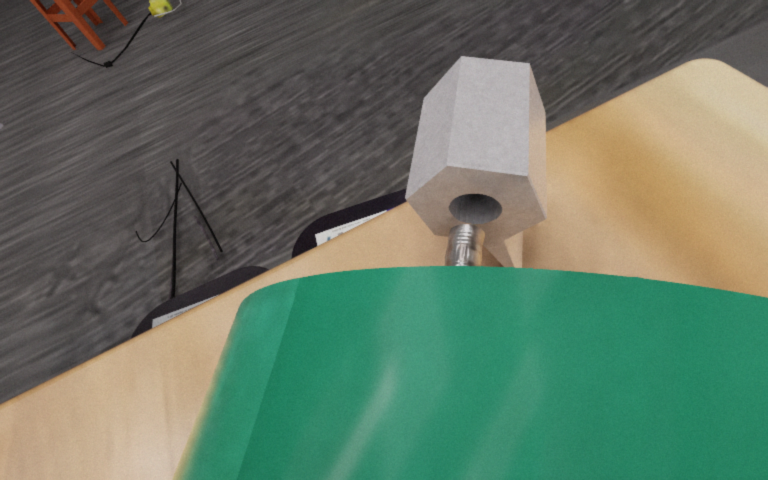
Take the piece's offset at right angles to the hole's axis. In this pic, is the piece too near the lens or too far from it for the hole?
Too near
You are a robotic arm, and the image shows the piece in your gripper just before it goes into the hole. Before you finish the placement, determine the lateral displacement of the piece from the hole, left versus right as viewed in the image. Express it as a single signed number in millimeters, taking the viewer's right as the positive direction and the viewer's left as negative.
-1 mm
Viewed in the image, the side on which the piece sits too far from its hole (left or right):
Left
